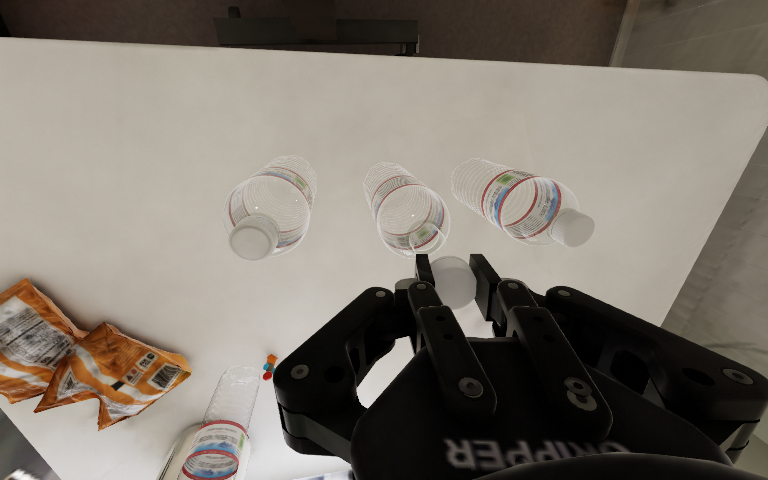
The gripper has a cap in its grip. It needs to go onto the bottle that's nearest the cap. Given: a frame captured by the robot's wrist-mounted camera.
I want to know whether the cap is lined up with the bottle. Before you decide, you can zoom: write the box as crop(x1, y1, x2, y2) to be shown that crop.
crop(370, 210, 480, 320)
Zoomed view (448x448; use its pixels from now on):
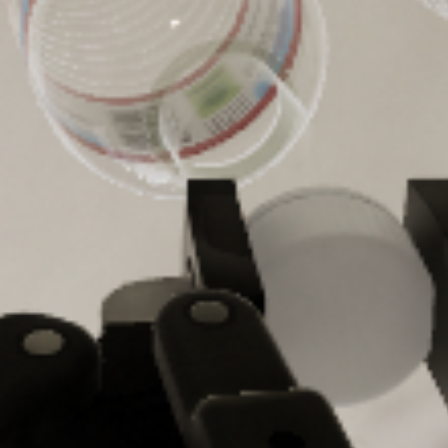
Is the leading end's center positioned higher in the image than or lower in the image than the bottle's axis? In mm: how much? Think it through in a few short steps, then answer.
Leading end at (317, 273), bottle at (222, 114)
Gap along the axis ≈ 53.9 mm
Pushed straight on, it lands at (211, 124)
Its miss has a component of 9.1 px toward the bottom of the picture
Scale that way ≈ 4.82 px/mm
Offset = 9.1 / 4.82 = 1.9 mm
Answer: lower, 1.9 mm
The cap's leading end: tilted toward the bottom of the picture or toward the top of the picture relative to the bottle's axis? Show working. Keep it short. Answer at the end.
Leading end at (317, 273)
10 mm back along its center line: (330, 306)
If it were straight, that would be at (343, 311)
The difference has a component of 5.2 px toward the top of the picture
At about 6.13 px/mm, that's 5.2 / 6.13 = 0.8 mm
Its back end leans asin(0.8 / 10) = 5° that way, so its leading end points toward the bottom of the picture
Answer: down
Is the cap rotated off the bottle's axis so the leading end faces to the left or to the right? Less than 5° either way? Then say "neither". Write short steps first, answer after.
Leading end at (317, 273)
10 mm back along its center line: (330, 306)
If it were straight, that would be at (343, 311)
The difference has a component of 13.7 px to the left
At about 6.88 px/mm, that's 13.7 / 6.88 = 2.0 mm
Its back end leans asin(2.0 / 10) = 12° that way, so its leading end points to the right
Answer: right
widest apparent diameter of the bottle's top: 157 px
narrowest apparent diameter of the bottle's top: 135 px
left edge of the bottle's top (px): (146, 119)
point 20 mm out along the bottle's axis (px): (257, 160)
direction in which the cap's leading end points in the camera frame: [0.04, -0.33, 0.94]
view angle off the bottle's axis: 30°
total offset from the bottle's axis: 2.9 mm
